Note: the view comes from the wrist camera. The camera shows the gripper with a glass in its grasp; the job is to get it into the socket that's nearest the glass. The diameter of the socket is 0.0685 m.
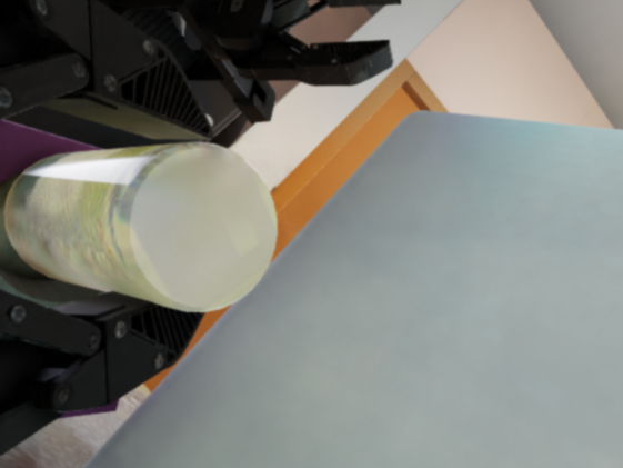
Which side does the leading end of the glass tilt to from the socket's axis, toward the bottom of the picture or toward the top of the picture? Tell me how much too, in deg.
11° down
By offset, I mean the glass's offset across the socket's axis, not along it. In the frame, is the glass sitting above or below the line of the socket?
Above
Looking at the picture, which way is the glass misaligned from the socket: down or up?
Up
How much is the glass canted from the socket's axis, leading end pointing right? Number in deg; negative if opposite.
-3
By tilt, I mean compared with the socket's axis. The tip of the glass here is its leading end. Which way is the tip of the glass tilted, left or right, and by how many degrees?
Left, 3 degrees
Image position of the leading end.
(85, 218)
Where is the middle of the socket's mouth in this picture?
(72, 241)
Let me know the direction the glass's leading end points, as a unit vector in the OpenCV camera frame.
[-0.73, -0.08, 0.67]
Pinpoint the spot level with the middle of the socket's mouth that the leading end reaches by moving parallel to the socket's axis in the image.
(81, 216)
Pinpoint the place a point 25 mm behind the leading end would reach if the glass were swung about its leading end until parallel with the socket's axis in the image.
(102, 230)
